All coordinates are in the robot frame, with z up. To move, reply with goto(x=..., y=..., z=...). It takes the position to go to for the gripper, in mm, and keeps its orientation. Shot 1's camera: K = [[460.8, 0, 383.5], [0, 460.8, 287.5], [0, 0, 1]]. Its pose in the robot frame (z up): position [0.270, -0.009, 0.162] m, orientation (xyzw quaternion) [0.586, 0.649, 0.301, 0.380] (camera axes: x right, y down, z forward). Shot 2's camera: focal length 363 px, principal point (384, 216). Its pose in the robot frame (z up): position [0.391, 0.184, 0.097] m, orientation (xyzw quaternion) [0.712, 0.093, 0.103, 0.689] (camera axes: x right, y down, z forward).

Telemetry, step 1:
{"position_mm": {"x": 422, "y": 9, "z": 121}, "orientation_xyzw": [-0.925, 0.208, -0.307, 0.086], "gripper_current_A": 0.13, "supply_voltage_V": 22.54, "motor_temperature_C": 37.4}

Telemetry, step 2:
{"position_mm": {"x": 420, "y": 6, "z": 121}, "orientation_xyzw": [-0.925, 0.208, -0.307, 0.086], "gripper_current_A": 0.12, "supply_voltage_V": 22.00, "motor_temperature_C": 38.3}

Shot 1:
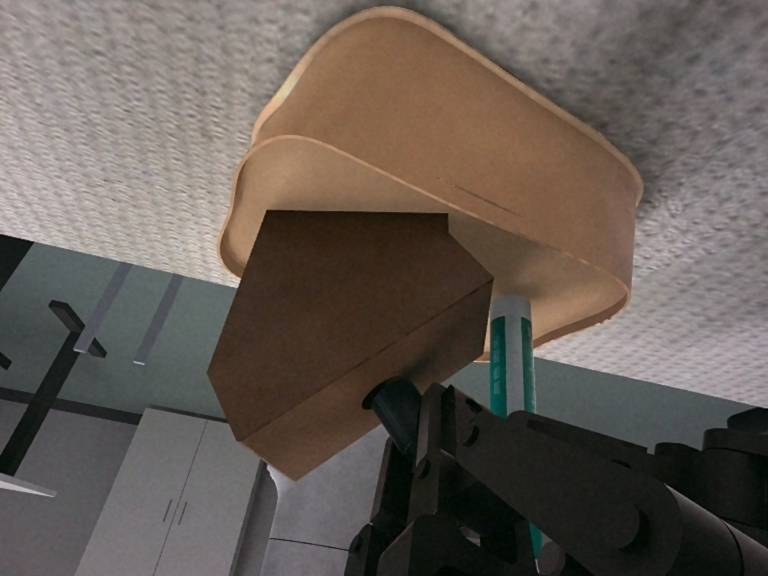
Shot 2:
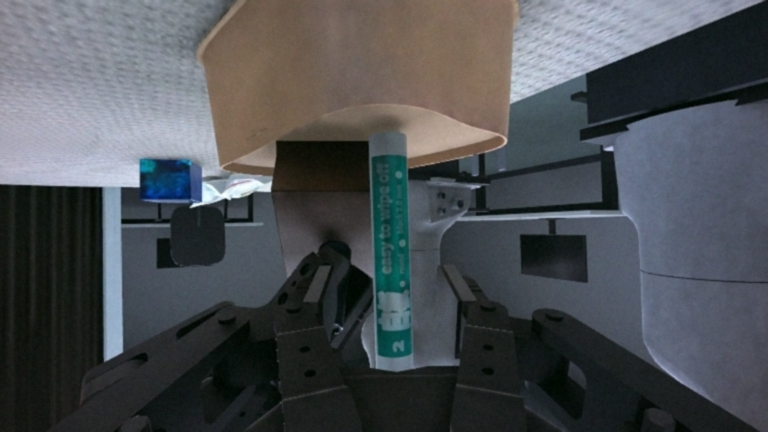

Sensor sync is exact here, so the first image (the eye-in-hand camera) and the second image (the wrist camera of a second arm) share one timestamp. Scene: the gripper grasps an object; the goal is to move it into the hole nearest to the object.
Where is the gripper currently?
{"x": 420, "y": 6, "z": 121}

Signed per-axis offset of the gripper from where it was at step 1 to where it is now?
{"x": -2, "y": -3, "z": 0}

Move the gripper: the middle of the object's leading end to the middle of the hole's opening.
goto(x=419, y=3, z=121)
